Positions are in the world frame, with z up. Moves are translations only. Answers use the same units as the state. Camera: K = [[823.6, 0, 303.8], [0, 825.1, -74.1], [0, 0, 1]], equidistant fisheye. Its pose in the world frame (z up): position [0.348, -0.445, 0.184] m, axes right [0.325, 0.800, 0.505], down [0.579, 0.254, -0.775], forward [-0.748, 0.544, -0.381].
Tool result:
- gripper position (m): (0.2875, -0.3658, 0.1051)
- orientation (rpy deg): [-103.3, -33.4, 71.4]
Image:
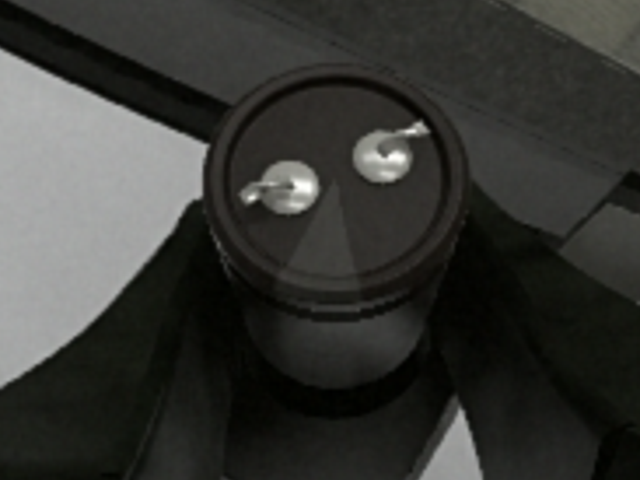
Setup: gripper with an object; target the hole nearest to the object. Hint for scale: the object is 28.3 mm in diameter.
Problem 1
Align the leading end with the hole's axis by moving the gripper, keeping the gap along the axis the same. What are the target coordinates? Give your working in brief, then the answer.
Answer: Now at (0.2875, -0.3658, 0.1051)
Move by (0.0037, -0.0012, -0.0008)
x: 0.2875 + 0.0037 = 0.2912
y: -0.3658 - 0.0012 = -0.3670
z: 0.1051 - 0.0008 = 0.1043
Answer: (0.2912, -0.3670, 0.1043)
